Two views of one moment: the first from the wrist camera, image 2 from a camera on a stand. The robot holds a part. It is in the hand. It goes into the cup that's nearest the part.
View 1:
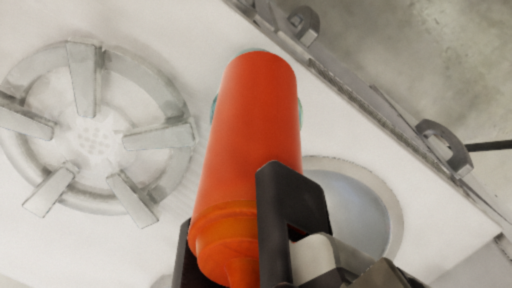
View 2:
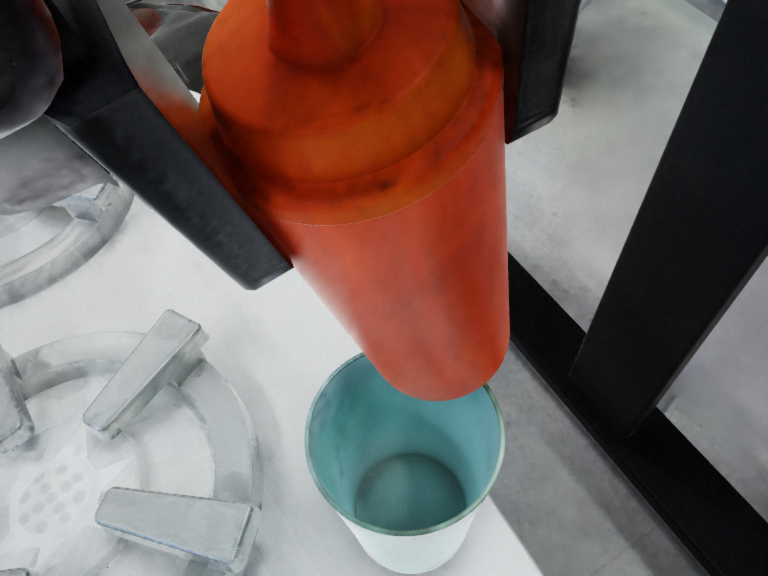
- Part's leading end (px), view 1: (259, 83)
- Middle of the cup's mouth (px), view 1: (256, 119)
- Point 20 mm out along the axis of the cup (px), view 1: (257, 138)
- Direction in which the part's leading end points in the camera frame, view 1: [0.05, -0.67, 0.74]
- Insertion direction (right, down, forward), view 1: [-0.02, -0.47, 0.88]
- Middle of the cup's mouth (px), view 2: (403, 429)
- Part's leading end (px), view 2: (437, 332)
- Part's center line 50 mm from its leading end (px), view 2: (399, 229)
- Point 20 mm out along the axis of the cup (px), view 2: (400, 390)
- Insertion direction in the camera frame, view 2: [0.06, 0.60, 0.80]
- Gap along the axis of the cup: 9 mm
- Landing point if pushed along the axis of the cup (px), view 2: (437, 352)
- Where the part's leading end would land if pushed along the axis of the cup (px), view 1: (258, 77)
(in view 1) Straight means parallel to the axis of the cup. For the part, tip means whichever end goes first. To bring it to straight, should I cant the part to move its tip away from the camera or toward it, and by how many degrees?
Tip away from the camera, 14°
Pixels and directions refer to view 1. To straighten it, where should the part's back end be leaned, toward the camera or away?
It should be leaned toward the camera.
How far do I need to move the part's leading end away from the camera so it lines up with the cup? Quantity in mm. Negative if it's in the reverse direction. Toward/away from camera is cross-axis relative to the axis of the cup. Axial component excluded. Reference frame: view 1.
22
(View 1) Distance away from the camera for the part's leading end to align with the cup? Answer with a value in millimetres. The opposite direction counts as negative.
22
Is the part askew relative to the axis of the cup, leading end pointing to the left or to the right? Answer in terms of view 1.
Right
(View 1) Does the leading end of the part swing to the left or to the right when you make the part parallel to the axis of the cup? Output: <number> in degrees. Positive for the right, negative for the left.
-5
